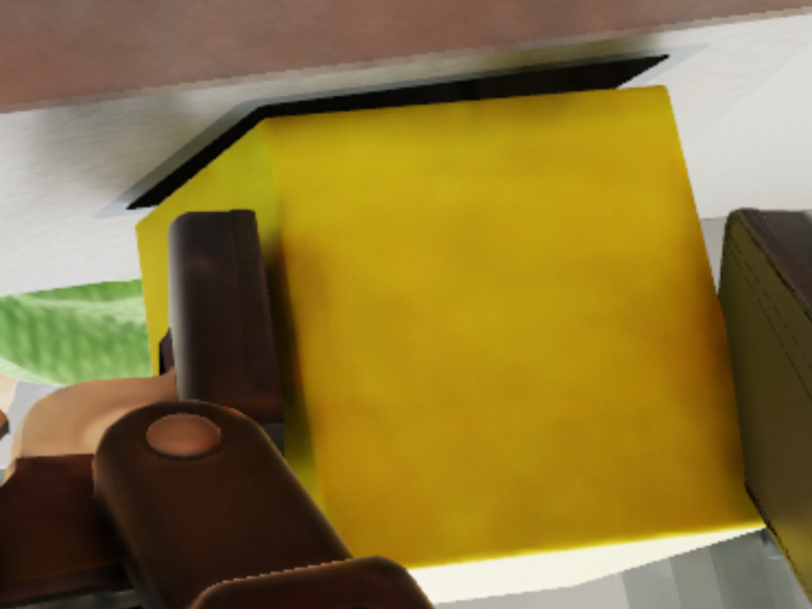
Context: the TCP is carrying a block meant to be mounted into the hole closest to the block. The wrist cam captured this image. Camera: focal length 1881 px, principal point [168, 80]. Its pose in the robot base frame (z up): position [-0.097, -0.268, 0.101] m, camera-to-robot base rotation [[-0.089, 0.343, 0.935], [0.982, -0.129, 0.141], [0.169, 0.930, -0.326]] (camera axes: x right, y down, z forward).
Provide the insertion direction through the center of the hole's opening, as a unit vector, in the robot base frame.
[0.00, 0.00, -1.00]

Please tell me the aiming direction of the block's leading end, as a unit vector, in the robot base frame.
[0.05, 0.04, -1.00]

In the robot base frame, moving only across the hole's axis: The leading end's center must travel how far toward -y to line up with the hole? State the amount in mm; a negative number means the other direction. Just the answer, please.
-0.5

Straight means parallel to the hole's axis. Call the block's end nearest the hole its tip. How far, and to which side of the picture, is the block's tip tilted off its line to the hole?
2° to the right

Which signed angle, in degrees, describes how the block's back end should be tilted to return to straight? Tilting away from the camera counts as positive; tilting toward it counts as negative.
+4°

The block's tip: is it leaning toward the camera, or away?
away

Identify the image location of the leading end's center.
[388, 156]

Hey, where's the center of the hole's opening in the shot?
[384, 136]

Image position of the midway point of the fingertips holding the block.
[482, 304]

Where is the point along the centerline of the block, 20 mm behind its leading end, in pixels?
[426, 355]

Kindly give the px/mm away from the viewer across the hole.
2.8

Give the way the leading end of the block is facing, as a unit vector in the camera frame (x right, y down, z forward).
[-0.13, -0.92, 0.38]

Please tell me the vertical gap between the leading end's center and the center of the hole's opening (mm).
2.6 mm

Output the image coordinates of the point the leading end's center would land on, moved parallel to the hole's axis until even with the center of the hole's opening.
[383, 132]

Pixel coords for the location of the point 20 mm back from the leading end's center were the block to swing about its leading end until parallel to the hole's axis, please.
[432, 357]
